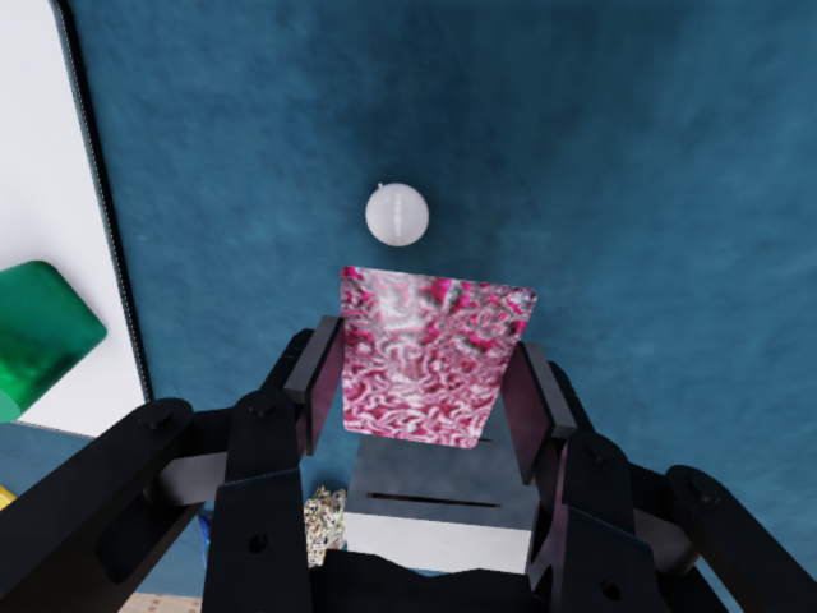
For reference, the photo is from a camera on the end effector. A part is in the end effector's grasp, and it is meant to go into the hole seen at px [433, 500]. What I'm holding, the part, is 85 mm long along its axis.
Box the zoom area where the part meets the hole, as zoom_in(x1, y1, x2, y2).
zoom_in(190, 200, 580, 590)
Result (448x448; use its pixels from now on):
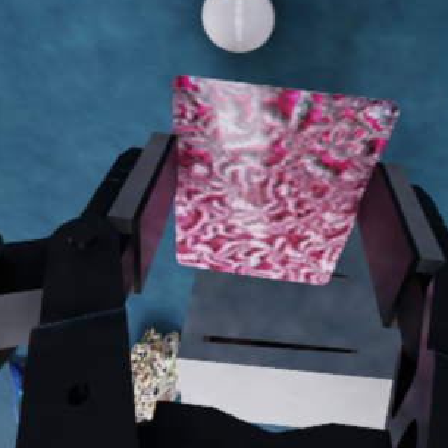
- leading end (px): (251, 274)
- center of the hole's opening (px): (279, 345)
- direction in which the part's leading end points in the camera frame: [-0.10, 0.77, 0.63]
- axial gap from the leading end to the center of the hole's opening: 34 mm
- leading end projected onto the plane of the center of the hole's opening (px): (250, 328)

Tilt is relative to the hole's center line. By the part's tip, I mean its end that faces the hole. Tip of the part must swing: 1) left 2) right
2

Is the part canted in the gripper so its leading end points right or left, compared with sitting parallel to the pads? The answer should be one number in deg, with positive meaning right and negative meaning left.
0

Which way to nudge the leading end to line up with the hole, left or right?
right

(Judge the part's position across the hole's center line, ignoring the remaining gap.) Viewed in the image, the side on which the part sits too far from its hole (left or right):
Left

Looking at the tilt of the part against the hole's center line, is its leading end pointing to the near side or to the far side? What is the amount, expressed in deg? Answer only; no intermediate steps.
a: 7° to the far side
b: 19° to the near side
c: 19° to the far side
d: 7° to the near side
a

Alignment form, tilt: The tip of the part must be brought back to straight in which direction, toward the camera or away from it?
The tip must be brought back 7° toward the camera.

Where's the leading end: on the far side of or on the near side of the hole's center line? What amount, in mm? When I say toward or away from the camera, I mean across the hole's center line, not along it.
far side, 6 mm

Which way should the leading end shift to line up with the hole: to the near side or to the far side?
near side
